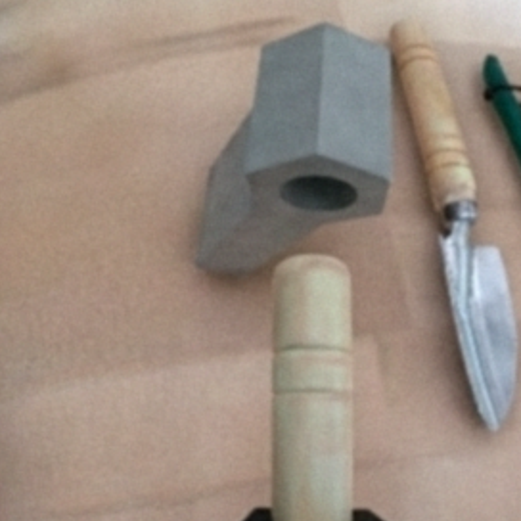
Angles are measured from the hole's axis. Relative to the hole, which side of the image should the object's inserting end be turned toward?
Right
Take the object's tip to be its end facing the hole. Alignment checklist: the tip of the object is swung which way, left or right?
left
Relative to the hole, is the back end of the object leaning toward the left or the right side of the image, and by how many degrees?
Toward the right side, 4 degrees
